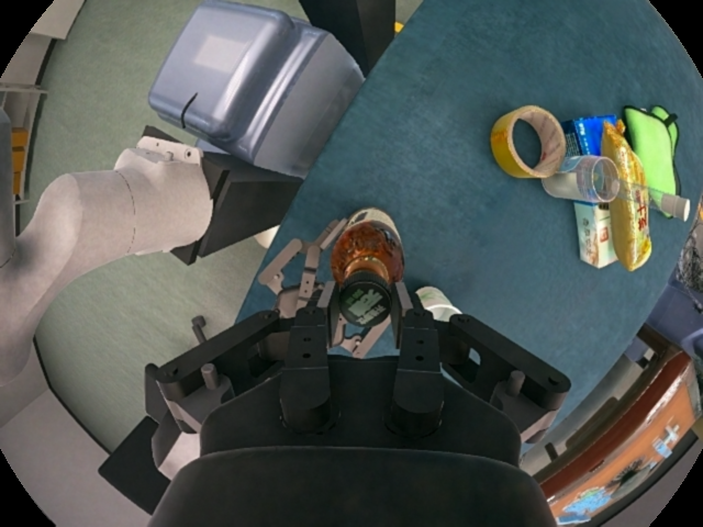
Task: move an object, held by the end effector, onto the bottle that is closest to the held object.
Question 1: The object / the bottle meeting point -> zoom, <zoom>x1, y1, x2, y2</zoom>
<zoom>310, 240, 420, 350</zoom>
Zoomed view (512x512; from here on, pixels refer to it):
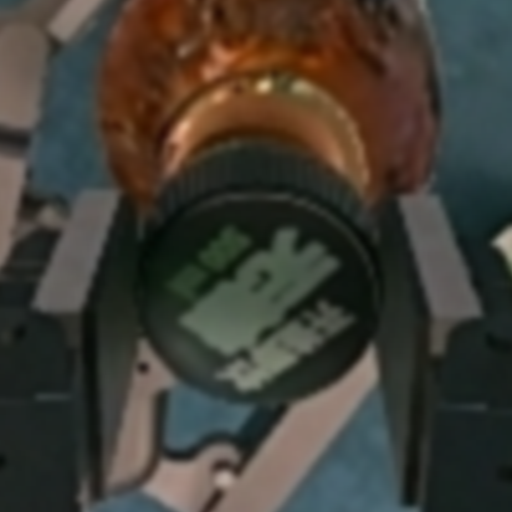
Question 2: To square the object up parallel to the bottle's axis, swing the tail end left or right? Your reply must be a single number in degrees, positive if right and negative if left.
-4
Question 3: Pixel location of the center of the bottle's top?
[253, 209]
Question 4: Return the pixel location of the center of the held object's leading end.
[257, 249]
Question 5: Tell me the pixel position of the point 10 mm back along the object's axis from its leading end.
[256, 280]
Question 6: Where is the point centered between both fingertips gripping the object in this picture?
[257, 287]
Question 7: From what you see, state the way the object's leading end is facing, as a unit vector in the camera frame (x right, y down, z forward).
[0.06, -0.29, 0.95]
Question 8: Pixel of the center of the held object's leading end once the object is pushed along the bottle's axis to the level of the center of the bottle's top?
[265, 210]
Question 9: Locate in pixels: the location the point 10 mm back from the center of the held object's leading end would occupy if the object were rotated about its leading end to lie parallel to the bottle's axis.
[251, 279]
